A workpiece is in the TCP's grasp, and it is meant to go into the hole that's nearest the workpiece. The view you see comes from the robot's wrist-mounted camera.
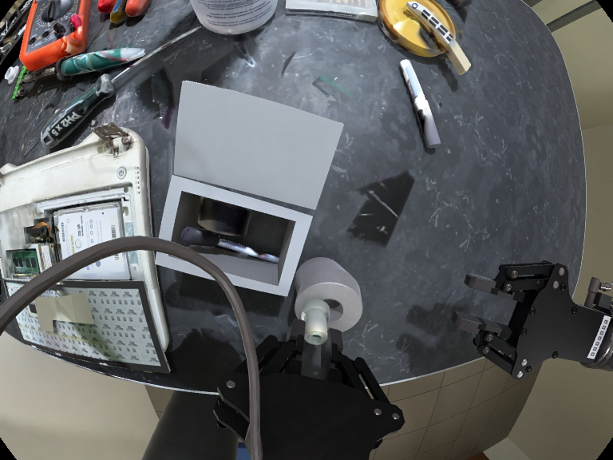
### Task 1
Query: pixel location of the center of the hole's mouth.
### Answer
(328, 310)
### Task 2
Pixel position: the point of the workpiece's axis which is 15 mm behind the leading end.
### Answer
(314, 323)
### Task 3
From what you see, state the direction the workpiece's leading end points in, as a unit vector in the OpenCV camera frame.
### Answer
[0.10, -0.38, 0.92]
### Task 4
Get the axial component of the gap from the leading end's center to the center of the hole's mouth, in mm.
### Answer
0.3
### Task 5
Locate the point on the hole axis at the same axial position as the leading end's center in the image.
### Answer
(328, 311)
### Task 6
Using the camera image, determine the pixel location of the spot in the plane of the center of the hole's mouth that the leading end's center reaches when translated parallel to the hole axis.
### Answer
(316, 309)
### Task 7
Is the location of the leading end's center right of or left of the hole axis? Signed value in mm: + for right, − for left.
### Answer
-9.0
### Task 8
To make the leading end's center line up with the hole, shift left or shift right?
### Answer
right
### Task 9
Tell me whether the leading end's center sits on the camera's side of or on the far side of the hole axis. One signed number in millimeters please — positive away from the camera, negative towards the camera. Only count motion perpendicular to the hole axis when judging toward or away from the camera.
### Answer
-0.8
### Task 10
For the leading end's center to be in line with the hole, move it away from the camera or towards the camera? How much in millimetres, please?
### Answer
0.8 mm away
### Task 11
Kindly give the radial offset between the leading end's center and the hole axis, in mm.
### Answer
9.1
